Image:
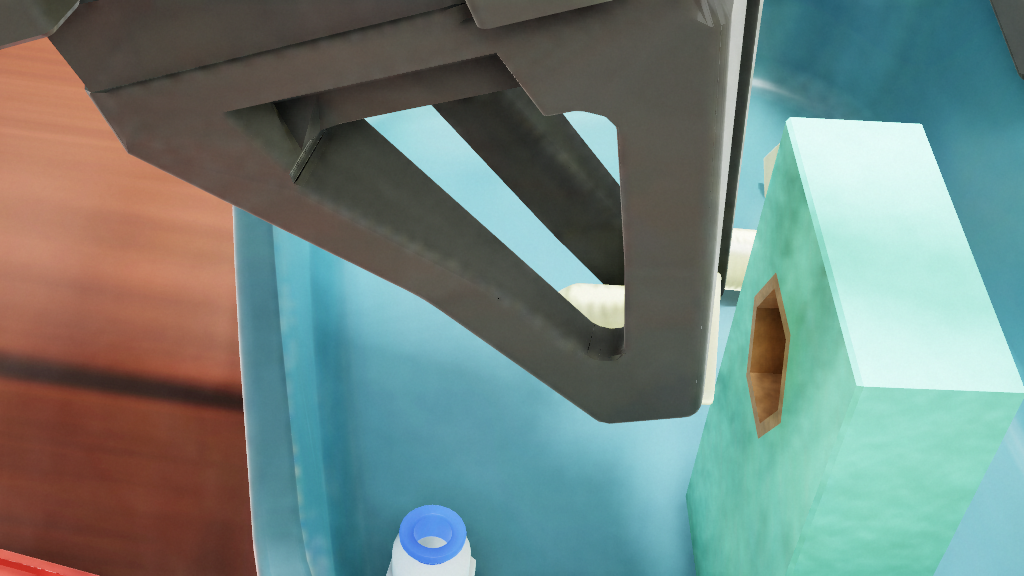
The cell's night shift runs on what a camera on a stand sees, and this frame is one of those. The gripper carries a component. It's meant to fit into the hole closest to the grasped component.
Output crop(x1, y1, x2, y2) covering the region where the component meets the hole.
crop(590, 160, 920, 490)
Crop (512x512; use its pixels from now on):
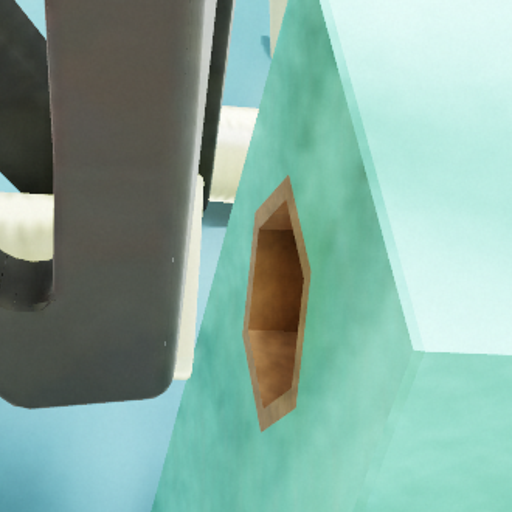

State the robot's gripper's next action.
Swing the component's tail end 12° toward the camera, pivoting on its leading end. Shift the component 2 mm down in the image and 11 mm away from the camera. Then guide it straight in.

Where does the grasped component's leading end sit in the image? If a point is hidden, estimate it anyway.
(197, 278)

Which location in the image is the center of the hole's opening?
(274, 305)

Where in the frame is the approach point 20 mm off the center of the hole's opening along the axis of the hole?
(61, 296)

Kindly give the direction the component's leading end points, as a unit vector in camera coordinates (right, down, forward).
[0.99, 0.06, -0.14]

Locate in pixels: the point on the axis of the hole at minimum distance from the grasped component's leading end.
(171, 301)
